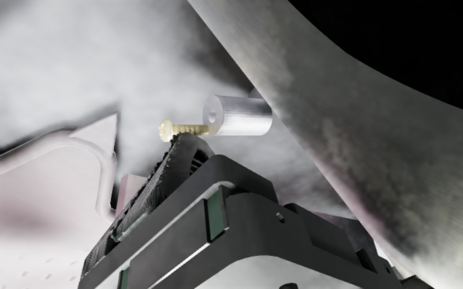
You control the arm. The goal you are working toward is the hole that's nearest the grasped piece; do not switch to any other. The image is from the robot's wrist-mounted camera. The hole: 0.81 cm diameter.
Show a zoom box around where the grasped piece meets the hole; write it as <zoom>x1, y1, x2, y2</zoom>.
<zoom>150, 80, 250, 180</zoom>
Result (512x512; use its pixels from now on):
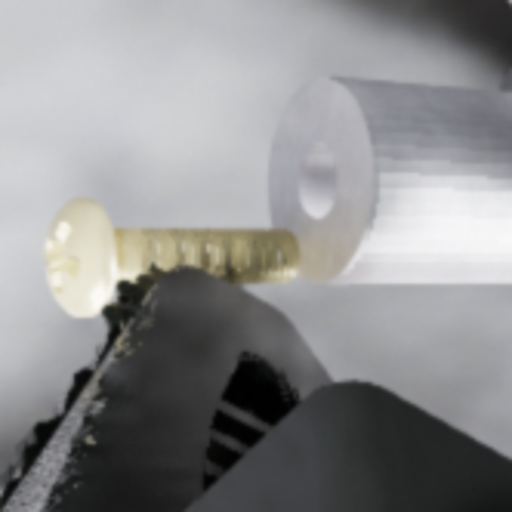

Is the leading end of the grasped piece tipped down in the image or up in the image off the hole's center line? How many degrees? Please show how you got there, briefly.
Leading end at x=284, y=255
20 mm back along its center line: x=126, y=257
If it were straight, that would be at x=116, y=254
The difference has a component of 2.0 px down in the image
At about 9.7 px/mm, that's 2.0 / 9.7 = 0.2 mm
Its tail end leans asin(0.2 / 20) = 1° that way, so its leading end points up in the image
So: 1° up

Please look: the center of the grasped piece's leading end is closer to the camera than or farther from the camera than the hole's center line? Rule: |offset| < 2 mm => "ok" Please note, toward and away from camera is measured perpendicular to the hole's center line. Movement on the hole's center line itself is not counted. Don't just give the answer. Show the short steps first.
Leading end at x=284, y=255, hole at x=317, y=180
Gap along the axis ≈ 0.4 mm
Pushed straight in, it lands at x=287, y=255
Its miss has a component of 28.6 px farther from the camera
Scale that way ≈ 4.66 px/mm
Offset = 28.6 / 4.66 = 6.1 mm
So: farther

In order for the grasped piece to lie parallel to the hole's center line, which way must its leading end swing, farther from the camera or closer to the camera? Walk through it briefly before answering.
If it were straight, the grasped piece would be seen about 60° from end-on
It's seen about 54° from end-on
Its tail end leans 60 - 54 = 6° closer to the camera, so its leading end points farther from the camera
So: closer

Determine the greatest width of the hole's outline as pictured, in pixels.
75

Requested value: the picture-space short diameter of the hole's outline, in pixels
39

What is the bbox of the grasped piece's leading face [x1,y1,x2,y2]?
[268, 229, 300, 282]

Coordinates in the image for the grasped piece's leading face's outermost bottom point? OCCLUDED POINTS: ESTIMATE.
x=284, y=282

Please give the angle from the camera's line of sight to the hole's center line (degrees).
59
